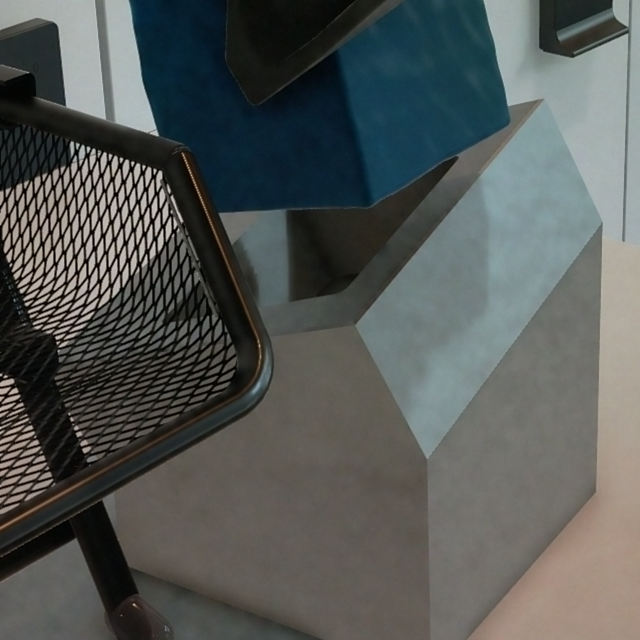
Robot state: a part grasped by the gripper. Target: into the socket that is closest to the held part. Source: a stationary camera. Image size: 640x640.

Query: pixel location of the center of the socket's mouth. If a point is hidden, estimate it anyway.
[310, 238]
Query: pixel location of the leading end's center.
[344, 168]
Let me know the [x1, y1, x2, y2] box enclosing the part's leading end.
[172, 122, 516, 214]
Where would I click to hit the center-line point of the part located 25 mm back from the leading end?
[320, 66]
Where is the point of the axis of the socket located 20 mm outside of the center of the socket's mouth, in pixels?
[273, 170]
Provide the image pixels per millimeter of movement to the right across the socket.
4.1
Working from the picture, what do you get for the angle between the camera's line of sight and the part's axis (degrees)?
75°
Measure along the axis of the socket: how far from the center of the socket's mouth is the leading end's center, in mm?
17.5 mm
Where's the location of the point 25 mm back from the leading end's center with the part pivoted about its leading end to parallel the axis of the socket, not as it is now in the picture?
[297, 77]
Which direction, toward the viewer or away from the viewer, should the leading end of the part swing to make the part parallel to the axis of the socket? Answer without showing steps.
away
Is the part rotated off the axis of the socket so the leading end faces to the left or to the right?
left
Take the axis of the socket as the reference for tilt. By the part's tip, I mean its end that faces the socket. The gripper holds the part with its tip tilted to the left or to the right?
The tip is tilted to the left.
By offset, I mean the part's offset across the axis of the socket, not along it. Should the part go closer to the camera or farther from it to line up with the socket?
Farther
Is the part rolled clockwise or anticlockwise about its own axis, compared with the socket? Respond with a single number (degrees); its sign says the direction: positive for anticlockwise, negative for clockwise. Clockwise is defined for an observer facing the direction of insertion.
-3
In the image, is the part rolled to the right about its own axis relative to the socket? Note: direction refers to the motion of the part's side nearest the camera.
no
